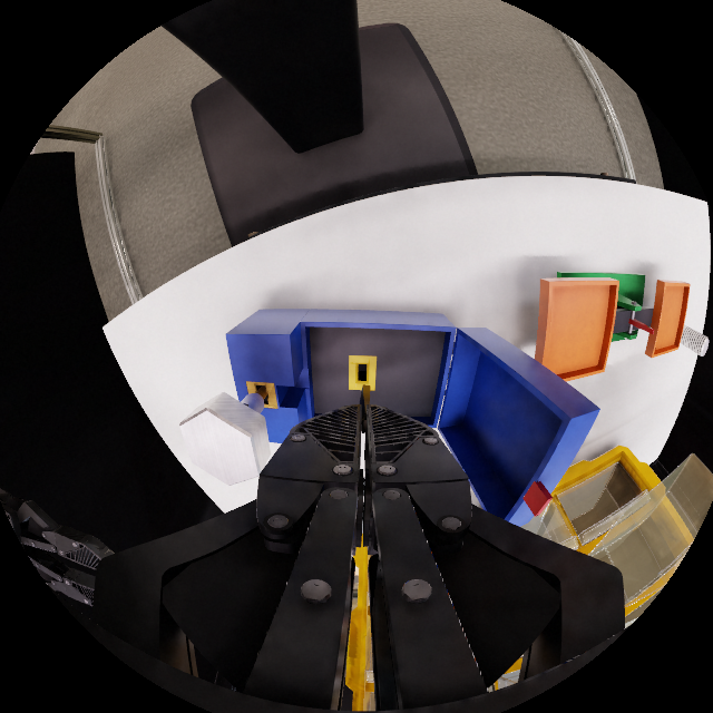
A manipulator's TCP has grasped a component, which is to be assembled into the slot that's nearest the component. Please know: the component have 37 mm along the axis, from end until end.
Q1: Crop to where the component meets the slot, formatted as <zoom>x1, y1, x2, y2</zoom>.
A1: <zoom>300, 350, 420, 470</zoom>
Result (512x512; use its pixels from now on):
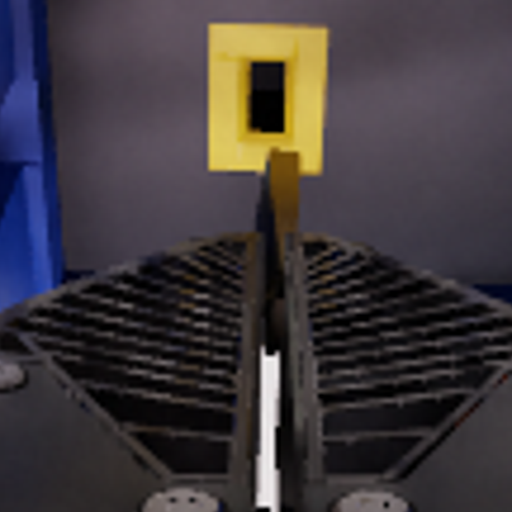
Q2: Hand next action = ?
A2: Swing the component's tail end 9° away from the camera, pivoting on its leading end. Twist it 8° counterclockwise, as seen from its tail end. Shift the component 2.0 mm left. Then slide it straight in.
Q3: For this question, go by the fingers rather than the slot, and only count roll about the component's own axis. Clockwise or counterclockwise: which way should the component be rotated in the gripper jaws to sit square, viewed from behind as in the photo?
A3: Counterclockwise
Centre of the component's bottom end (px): (277, 188)
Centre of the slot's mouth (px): (266, 101)
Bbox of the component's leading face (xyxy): [254, 147, 301, 227]
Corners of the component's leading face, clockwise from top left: (268, 147), (301, 152), (285, 227), (254, 222)
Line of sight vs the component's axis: 24°
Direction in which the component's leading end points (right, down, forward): [0.03, -0.27, 0.96]
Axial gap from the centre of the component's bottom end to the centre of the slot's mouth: 24.5 mm
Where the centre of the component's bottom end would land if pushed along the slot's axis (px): (279, 102)
